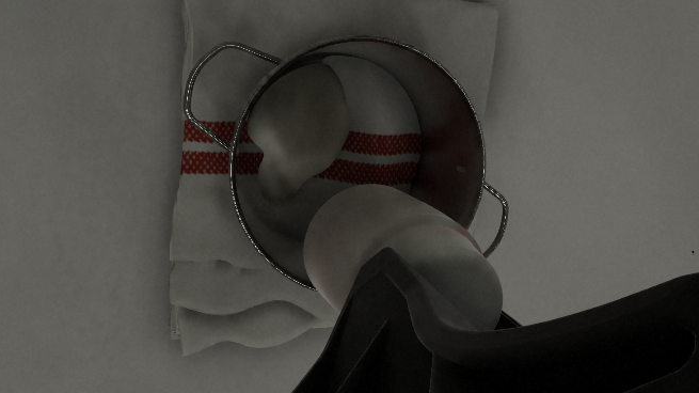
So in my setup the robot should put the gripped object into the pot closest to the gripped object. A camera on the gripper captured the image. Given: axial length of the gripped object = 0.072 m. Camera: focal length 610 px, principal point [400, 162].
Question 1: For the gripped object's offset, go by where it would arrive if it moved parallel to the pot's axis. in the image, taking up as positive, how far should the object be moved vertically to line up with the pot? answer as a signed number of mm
+25.6 mm
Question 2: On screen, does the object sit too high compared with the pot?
No
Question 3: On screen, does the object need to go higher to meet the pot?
Yes
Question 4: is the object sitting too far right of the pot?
no
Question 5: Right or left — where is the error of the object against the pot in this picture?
Left
